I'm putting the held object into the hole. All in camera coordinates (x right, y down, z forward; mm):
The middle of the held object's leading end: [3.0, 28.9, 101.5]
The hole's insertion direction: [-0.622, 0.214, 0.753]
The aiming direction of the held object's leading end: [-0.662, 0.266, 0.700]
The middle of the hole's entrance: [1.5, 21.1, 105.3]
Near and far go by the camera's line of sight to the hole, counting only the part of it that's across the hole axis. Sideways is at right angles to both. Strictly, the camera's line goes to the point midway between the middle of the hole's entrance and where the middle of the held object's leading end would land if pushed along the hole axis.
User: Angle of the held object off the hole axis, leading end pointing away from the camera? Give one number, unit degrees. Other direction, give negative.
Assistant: -3
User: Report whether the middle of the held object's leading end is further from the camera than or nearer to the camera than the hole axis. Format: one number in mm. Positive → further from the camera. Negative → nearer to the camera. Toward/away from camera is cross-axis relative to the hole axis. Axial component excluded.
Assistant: 0
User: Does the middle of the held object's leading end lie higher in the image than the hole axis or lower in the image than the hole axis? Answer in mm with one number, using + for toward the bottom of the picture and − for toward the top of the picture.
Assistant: 8
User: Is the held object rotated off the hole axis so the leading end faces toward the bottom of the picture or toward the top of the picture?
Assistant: Down
